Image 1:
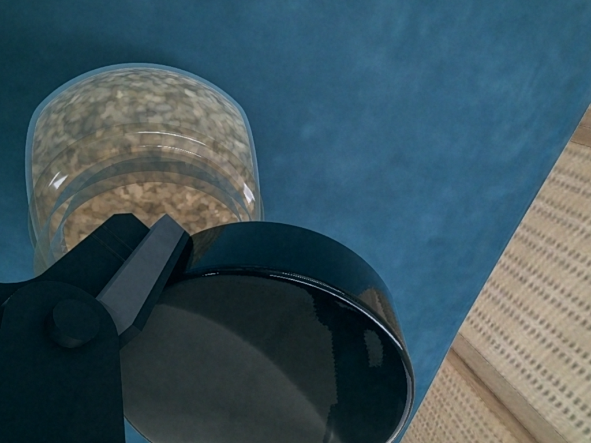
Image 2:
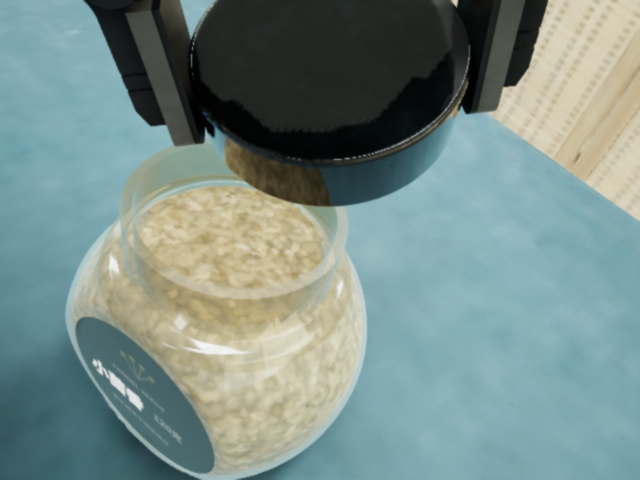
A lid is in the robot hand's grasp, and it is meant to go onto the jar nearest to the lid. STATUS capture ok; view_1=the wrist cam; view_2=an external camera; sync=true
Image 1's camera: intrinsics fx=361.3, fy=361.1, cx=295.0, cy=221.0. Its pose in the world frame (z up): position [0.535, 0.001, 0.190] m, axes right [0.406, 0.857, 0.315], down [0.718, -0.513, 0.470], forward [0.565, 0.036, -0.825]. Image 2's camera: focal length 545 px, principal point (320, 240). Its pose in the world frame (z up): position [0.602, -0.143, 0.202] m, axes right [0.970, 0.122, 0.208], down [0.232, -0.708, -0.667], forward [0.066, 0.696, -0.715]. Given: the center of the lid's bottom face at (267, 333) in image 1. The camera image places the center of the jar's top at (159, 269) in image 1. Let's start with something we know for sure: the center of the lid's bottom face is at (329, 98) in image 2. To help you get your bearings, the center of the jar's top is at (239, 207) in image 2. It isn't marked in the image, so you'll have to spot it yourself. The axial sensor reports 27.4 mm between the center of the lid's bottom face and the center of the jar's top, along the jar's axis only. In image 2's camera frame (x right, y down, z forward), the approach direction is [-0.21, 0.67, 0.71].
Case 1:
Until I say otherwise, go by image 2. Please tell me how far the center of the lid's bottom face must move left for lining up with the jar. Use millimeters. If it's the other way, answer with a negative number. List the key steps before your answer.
Leading end at (329, 98), jar at (239, 207)
Gap along the axis ≈ 27.4 mm
Pushed straight on, it lands at (309, 176)
Its miss has a component of 62.6 px right
Scale that way ≈ 3.52 px/mm
Offset = 62.6 / 3.52 = 17.8 mm
Answer: 17.8
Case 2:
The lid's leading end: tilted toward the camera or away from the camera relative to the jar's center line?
away
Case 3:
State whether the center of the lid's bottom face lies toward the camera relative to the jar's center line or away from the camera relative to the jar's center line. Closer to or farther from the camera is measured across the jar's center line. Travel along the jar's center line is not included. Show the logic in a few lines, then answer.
Image 2: leading end at (329, 98), jar at (239, 207)
Image 1: leading end at (267, 333), jar at (159, 269)
Let g be the gap along the axis, d the offset away from image 2's camera, and s the offset to the right in image 2
s ≈ 17.8 mm
In image 2 it looks 32.0 mm out along the axis: 0.72 g + 0.69 d - 0.06 s = 32.0
In image 1 it looks 17.7 mm out along the axis: 0.58 g - 0.5 d + 0.65 s = 17.7
Solving: g = 27.3 mm, d = 19.4 mm
Answer: away
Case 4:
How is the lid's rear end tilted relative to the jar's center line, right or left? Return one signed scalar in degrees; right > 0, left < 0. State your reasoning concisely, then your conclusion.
Leading end at (329, 98)
10 mm back along its center line: (329, 71)
If it were straight, that would be at (338, 63)
The difference has a component of 8.5 px left
At about 4.02 px/mm, that's 8.5 / 4.02 = 2.1 mm
Its rear end leans asin(2.1 / 10) = 12° that way, so its leading end points right
Answer: -12
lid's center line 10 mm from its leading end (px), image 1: (261, 365)
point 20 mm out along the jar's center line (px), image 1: (159, 317)
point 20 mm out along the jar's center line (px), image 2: (247, 149)
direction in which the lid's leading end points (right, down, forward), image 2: [0.04, 0.43, 0.90]
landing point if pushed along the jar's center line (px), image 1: (246, 271)
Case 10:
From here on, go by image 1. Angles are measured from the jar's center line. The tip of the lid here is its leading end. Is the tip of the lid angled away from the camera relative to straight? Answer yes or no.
yes
